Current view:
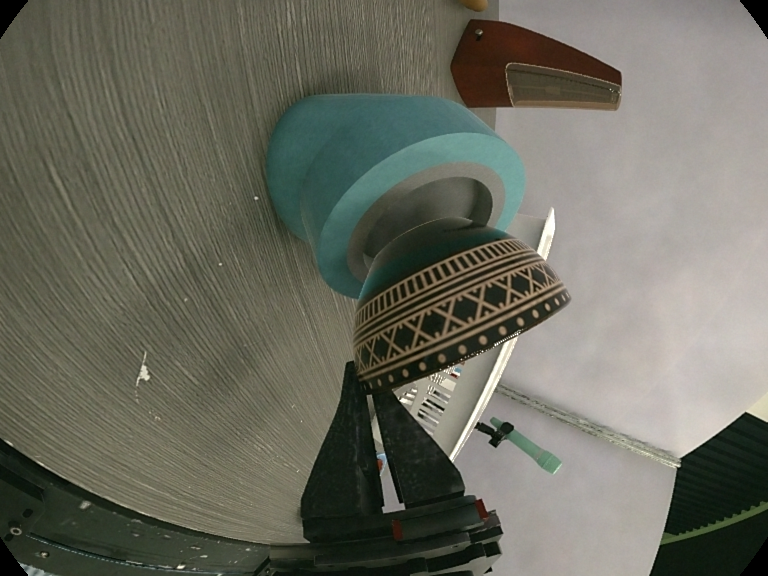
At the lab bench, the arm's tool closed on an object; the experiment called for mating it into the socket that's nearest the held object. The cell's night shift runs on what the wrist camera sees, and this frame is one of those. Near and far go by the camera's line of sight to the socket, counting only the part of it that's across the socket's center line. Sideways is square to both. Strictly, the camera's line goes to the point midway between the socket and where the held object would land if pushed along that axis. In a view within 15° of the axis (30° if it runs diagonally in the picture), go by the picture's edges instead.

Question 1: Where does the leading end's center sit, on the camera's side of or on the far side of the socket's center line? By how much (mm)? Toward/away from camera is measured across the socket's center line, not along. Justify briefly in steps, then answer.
Leading end at (420, 243), socket at (431, 234)
Gap along the axis ≈ 8.2 mm
Pushed straight in, it lands at (413, 232)
Its miss has a component of 11.0 px towards the camera
Scale that way ≈ 0.99 px/mm
Offset = 11.0 / 0.99 = 11.1 mm
Final answer: camera's side, 11.1 mm
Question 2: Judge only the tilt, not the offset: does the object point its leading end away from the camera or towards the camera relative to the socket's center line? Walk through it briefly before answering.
If it were straight, the object would be seen about 58° from end-on
It's seen about 72° from end-on
Its tail end leans 72 - 58 = 14° away from the camera, so its leading end points towards the camera
Final answer: towards
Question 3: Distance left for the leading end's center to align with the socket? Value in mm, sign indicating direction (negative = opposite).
-8.0
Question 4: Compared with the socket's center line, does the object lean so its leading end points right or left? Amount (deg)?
right, 5 degrees
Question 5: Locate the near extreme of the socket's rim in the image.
(407, 193)
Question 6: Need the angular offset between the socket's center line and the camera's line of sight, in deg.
58 degrees
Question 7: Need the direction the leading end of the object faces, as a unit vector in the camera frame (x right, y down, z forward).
[-0.38, -0.90, 0.23]
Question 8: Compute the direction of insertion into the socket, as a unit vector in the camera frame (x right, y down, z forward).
[-0.37, -0.80, 0.47]
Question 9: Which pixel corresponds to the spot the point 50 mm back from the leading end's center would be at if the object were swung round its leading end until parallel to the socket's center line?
(466, 323)
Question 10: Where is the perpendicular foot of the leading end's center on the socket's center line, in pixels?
(438, 244)
